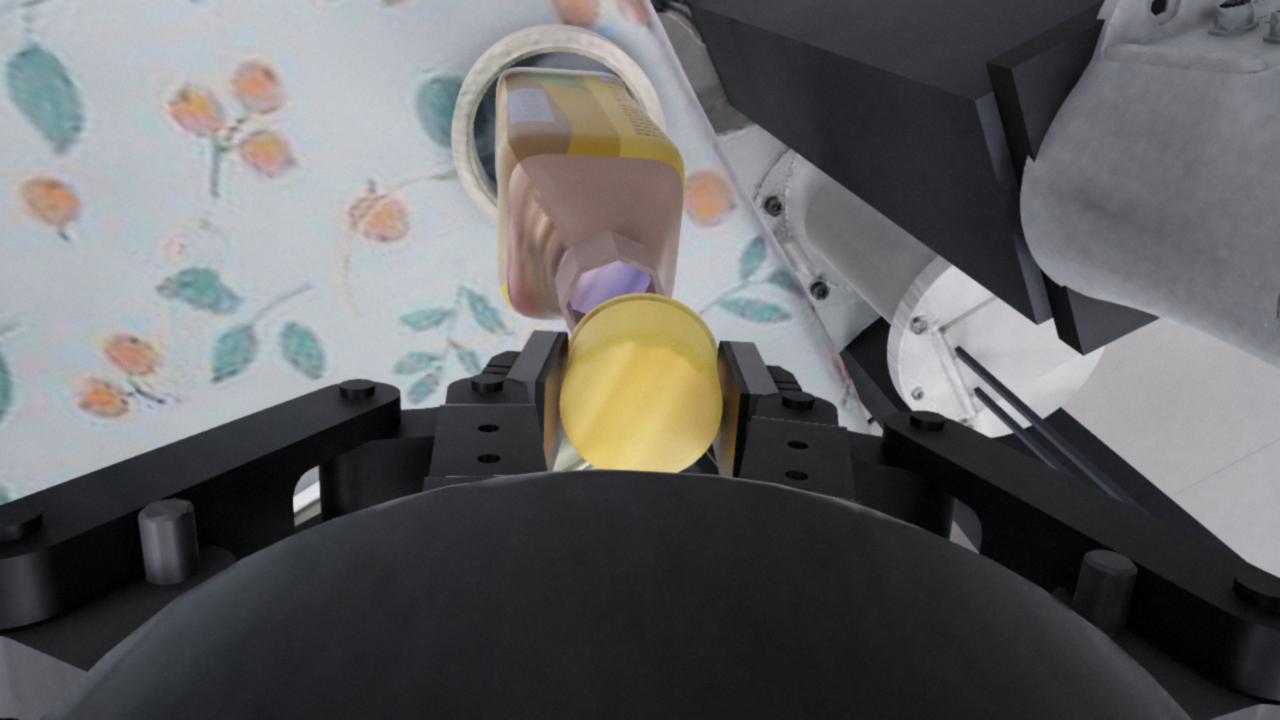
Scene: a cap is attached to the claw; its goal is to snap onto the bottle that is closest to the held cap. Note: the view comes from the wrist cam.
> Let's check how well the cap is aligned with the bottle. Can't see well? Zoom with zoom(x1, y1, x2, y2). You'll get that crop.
zoom(470, 200, 770, 500)
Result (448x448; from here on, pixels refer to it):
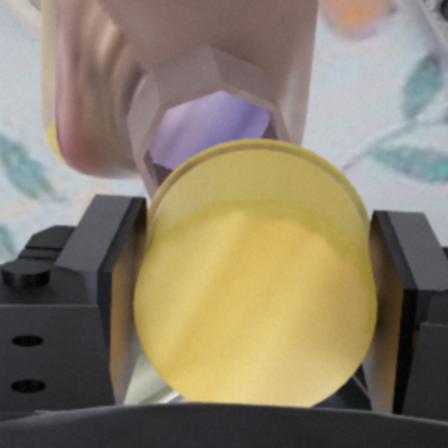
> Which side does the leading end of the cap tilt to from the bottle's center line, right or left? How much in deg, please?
Right, 8°
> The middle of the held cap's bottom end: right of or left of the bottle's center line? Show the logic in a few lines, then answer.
Leading end at [257, 248], bottle at [216, 160]
Gap along the axis ≈ 32.3 mm
Pushed straight on, it lands at [227, 159]
Its miss has a component of 10.2 px right
Scale that way ≈ 6.12 px/mm
Offset = 10.2 / 6.12 = 1.7 mm
=> Right
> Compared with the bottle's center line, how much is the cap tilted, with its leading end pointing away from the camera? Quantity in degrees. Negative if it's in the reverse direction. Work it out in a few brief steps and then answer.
Leading end at [257, 248]
20 mm back along its center line: [254, 309]
If it were straight, that would be at [281, 319]
The difference has a component of 16.4 px toward the camera
At about 6.77 px/mm, that's 16.4 / 6.77 = 2.4 mm
Its rear end leans asin(2.4 / 20) = 7° that way, so its leading end points away from the camera
=> 7
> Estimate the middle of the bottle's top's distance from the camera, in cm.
20.5 cm
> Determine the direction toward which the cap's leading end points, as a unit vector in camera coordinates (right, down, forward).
[0.02, -0.38, 0.93]
